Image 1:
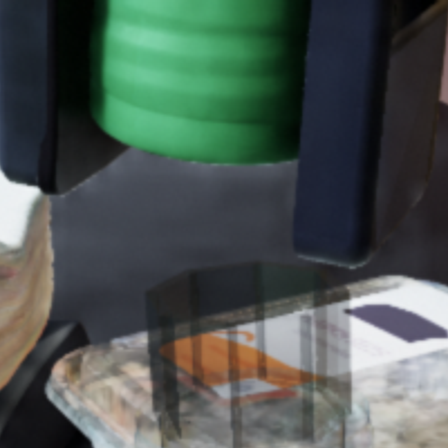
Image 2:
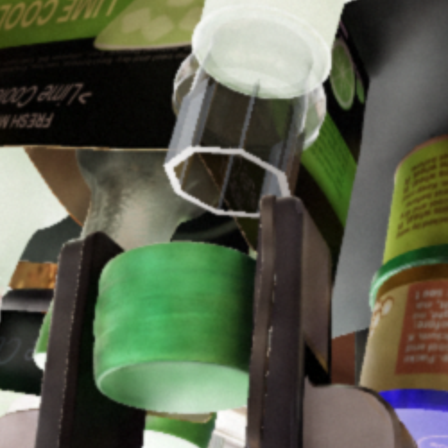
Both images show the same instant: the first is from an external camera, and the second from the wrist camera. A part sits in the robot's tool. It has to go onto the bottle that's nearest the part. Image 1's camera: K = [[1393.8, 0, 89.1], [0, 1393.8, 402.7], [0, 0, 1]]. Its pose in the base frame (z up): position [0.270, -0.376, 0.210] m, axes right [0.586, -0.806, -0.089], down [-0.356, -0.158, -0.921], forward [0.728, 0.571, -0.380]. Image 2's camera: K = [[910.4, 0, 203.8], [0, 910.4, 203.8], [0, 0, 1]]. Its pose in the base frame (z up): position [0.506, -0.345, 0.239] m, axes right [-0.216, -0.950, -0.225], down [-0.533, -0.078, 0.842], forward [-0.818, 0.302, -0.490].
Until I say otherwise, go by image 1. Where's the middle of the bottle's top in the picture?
(245, 290)
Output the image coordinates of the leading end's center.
(215, 122)
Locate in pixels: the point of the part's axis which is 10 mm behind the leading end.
(225, 22)
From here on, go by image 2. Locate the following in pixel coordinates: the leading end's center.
(186, 276)
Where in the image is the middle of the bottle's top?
(227, 183)
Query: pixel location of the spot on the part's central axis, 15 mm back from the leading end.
(183, 372)
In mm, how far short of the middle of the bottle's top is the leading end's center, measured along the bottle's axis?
17.3 mm
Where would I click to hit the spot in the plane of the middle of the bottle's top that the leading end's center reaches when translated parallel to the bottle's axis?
(211, 181)
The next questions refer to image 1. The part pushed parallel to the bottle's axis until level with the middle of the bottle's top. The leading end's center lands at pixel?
(224, 287)
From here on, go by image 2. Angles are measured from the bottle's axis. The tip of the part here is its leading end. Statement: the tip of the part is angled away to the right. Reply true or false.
false
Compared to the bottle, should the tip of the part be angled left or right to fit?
Right.
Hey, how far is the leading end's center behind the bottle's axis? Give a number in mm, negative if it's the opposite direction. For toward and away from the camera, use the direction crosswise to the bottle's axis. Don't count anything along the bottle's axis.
0.6
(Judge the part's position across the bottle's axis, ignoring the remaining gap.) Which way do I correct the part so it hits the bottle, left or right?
right
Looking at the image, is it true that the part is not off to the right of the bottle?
Yes
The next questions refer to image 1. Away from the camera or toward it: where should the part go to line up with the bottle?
Toward it
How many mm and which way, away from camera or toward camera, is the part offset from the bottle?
1.7 mm away from the camera.
